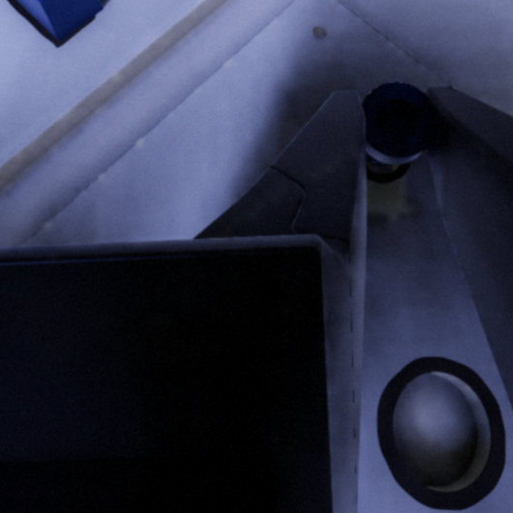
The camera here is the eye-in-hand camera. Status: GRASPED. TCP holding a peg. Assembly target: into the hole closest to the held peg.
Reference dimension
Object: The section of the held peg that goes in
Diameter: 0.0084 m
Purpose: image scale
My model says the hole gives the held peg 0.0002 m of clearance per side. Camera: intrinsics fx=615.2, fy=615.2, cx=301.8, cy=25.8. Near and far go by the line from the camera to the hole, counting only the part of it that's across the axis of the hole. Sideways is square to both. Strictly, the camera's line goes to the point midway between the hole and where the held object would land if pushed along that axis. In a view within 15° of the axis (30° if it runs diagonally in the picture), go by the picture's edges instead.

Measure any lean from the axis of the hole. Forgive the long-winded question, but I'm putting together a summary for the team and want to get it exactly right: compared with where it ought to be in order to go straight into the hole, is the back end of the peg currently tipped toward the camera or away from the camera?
Toward

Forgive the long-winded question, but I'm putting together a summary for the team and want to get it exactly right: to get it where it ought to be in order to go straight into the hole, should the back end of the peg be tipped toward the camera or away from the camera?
Away
